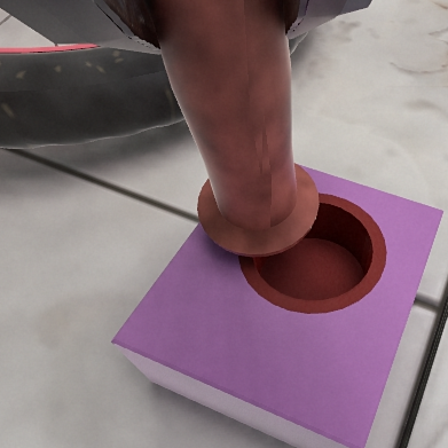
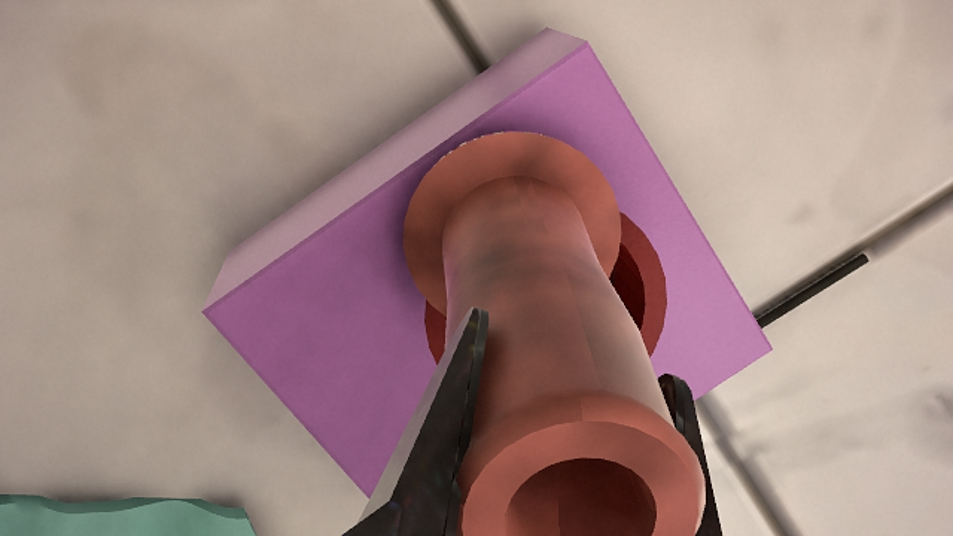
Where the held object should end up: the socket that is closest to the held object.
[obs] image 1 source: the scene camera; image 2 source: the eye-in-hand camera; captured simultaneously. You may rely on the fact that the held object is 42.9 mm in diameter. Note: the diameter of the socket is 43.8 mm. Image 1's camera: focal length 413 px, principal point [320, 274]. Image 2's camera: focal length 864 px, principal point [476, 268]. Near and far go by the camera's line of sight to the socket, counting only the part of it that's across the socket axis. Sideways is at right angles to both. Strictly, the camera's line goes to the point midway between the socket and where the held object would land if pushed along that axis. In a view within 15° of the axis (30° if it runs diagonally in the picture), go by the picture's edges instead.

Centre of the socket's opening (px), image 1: [312, 247]
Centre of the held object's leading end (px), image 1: [259, 206]
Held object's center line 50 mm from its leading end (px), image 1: [235, 90]
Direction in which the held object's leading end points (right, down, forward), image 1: [-0.01, 0.44, 0.90]
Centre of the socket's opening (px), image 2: [547, 312]
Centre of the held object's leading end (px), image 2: [511, 233]
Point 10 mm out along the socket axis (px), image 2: [557, 330]
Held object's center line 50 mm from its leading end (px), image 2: [541, 357]
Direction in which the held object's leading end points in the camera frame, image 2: [-0.05, -0.40, 0.91]
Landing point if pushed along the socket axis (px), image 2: [505, 222]
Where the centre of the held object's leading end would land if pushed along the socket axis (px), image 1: [261, 220]
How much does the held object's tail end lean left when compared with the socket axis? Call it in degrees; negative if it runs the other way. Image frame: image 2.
5.8
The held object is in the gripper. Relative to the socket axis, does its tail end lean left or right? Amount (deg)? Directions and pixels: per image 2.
Left, 5.8°
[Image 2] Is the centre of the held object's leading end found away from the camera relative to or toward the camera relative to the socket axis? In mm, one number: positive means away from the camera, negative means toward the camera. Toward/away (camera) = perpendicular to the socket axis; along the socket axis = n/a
-23
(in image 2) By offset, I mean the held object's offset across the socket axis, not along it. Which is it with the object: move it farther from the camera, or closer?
Move it farther from the camera, 23 mm.
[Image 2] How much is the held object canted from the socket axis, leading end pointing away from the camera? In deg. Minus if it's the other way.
-2.0
